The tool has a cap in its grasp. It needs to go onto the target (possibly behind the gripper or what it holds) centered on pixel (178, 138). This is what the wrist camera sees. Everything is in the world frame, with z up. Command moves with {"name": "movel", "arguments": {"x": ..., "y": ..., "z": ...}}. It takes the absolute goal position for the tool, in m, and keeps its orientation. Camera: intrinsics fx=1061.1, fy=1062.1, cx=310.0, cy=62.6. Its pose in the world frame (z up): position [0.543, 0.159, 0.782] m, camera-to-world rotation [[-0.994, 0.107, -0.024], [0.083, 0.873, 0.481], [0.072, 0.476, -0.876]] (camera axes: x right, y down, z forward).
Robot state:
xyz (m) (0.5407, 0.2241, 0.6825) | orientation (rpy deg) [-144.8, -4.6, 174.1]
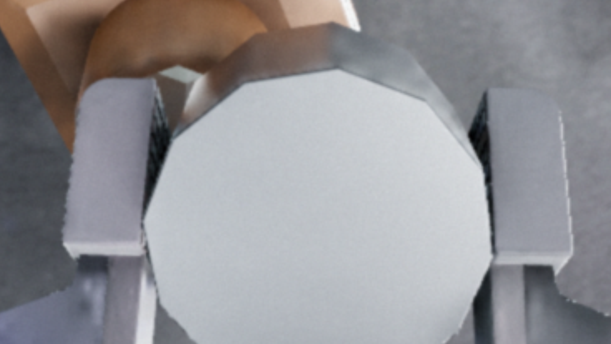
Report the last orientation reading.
[-144.8, -4.6, 174.1]

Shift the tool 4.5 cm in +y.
{"name": "movel", "arguments": {"x": 0.5407, "y": 0.2691, "z": 0.6825}}
